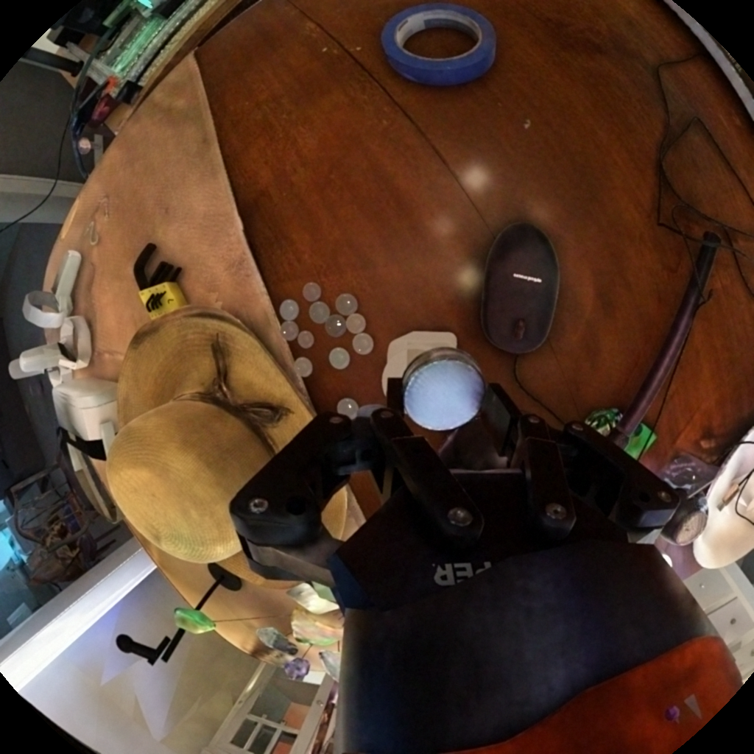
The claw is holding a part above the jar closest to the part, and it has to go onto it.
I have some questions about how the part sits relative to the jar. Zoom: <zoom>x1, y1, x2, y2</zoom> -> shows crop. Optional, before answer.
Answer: <zoom>320, 190, 530, 400</zoom>
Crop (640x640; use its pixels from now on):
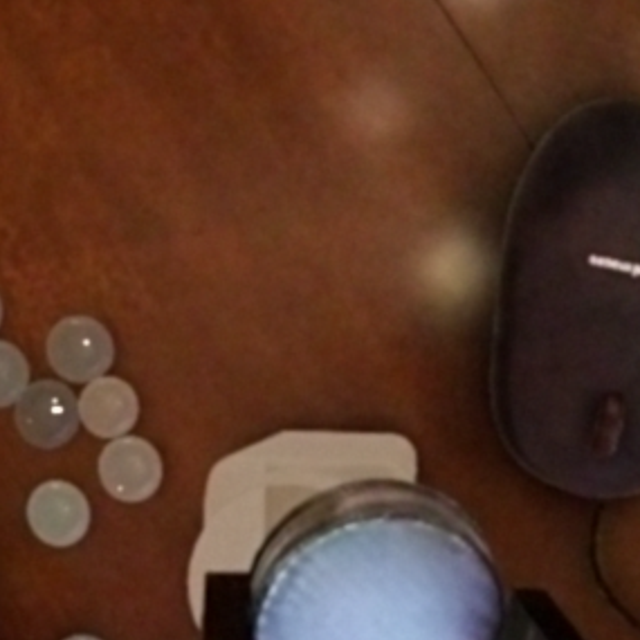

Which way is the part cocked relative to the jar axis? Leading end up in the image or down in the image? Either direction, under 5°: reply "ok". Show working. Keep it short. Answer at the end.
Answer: Leading end at (370, 595)
10 mm back along its center line: (379, 626)
If it were straight, that would be at (366, 610)
The difference has a component of 16.7 px down in the image
At about 5.93 px/mm, that's 16.7 / 5.93 = 2.8 mm
Its back end leans asin(2.8 / 10) = 16° that way, so its leading end points up in the image
Answer: Up

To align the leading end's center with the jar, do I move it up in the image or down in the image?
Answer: Down

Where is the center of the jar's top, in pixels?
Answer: (287, 587)

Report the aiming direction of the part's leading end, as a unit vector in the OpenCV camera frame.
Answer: [0.02, -0.49, 0.87]

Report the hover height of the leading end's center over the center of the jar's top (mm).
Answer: 8.9

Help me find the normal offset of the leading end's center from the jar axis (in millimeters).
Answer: 15.6
